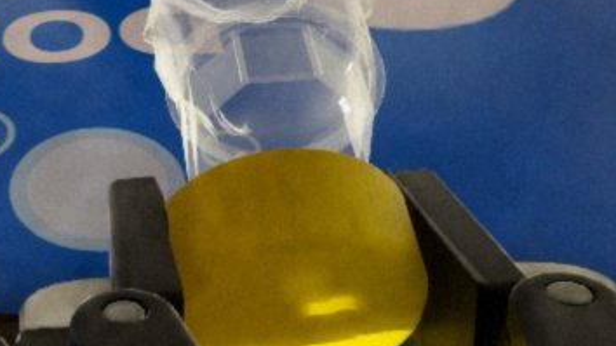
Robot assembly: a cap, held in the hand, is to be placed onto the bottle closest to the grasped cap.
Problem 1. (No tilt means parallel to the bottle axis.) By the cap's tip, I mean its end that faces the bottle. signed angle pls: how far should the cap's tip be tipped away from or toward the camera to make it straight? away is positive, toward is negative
+7°
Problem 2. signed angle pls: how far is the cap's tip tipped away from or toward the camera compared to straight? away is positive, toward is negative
-7°
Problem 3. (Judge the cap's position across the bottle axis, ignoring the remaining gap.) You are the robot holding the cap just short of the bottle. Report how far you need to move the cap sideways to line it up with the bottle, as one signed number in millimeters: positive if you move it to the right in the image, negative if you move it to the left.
+3 mm
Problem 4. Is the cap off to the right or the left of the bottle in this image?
The left
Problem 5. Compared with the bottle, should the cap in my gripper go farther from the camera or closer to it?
It should go farther from the camera.
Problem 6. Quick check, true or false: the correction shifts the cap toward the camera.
False
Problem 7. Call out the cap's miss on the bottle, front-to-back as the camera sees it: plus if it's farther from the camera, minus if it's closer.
-4 mm
